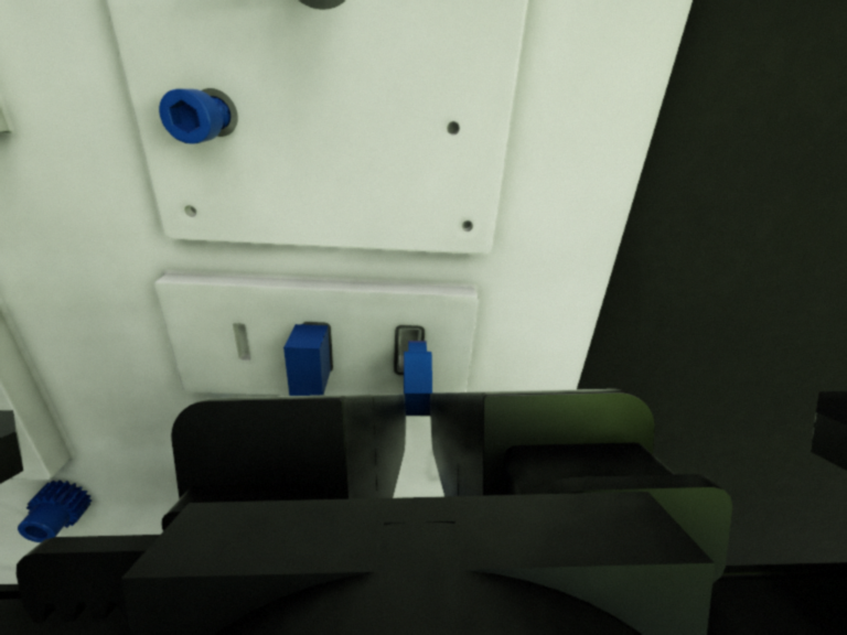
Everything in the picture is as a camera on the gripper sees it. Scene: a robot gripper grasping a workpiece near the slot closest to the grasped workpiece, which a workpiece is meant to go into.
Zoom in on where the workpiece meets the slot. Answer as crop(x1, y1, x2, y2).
crop(330, 300, 470, 440)
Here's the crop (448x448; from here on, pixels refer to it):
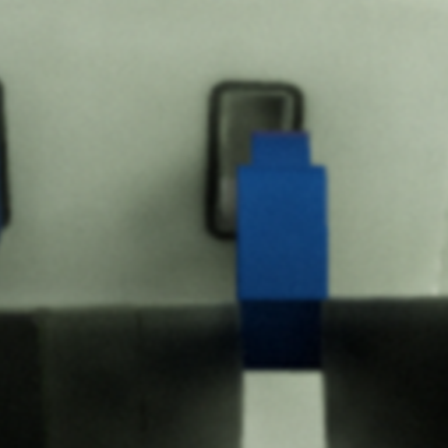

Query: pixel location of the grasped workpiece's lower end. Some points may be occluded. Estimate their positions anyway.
(278, 195)

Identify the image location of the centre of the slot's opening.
(253, 164)

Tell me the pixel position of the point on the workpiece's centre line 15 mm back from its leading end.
(280, 272)

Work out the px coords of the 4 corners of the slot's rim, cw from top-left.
(225, 94), (288, 96), (280, 230), (219, 228)

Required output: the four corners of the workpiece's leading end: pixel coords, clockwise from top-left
(251, 130), (309, 131), (304, 257), (249, 257)

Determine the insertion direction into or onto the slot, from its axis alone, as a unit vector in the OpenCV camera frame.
[-0.02, -0.48, 0.88]

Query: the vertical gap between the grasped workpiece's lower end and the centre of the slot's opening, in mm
4.4

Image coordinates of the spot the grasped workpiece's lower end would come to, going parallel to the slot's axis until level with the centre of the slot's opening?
(278, 175)

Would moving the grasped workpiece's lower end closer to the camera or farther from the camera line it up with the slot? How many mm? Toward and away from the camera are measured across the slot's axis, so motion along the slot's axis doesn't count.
1.6 mm closer

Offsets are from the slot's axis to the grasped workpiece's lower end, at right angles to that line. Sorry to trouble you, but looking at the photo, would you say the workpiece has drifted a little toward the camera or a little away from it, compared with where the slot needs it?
away

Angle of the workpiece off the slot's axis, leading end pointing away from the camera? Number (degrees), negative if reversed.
+1

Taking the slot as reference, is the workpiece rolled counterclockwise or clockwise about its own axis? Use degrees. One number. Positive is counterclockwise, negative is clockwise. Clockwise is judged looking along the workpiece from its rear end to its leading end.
+2

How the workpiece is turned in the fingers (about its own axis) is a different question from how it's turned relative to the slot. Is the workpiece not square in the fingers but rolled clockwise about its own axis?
Yes
